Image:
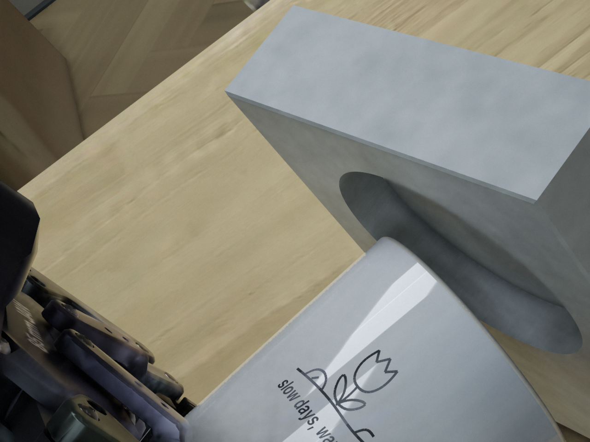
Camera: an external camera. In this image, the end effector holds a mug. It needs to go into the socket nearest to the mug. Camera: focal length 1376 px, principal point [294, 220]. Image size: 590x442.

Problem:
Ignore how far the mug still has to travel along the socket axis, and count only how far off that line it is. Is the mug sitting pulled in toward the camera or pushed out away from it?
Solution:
Pushed out away from the camera, 7.9 mm.
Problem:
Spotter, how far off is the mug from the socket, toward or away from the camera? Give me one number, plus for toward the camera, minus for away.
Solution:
-7.9 mm
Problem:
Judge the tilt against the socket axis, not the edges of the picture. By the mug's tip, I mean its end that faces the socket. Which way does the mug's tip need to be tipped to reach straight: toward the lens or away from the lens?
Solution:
Away from the lens, by 5°.
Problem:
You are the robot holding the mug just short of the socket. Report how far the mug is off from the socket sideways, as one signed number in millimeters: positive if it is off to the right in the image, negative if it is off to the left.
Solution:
+18.0 mm
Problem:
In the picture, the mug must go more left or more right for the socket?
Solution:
More left
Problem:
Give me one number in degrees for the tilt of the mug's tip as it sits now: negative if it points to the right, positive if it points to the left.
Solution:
-14°
